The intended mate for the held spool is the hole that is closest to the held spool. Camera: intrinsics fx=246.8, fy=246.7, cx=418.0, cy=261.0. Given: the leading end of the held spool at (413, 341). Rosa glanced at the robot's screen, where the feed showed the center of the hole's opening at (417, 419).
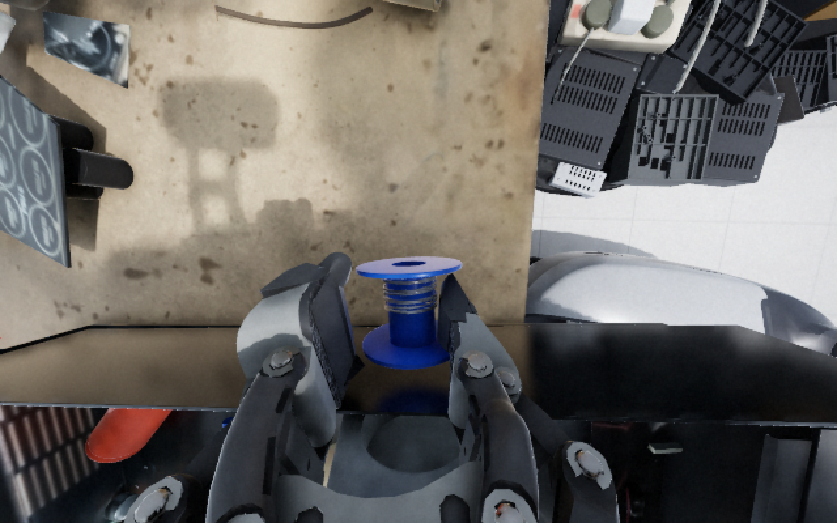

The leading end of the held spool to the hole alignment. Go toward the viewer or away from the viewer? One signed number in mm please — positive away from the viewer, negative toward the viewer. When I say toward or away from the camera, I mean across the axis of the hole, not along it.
-9
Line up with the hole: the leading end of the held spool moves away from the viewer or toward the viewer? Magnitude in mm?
9 mm toward
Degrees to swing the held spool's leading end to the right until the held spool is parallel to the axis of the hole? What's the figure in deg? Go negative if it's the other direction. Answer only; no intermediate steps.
0
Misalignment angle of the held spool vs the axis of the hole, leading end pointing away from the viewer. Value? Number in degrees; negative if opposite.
1
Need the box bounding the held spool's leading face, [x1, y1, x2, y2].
[362, 321, 463, 370]
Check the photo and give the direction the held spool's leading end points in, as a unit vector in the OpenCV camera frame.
[0.05, 0.99, 0.15]
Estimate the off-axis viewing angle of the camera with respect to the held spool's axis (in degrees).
64
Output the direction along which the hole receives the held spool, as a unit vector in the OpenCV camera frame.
[0.04, 0.99, 0.13]
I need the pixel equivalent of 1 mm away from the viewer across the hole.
1.6
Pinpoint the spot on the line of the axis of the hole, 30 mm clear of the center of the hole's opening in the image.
(414, 358)
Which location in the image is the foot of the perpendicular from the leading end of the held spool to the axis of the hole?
(413, 350)
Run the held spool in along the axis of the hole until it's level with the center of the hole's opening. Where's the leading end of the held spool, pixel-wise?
(416, 405)
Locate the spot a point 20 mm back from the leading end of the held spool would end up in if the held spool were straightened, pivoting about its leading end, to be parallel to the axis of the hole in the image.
(411, 301)
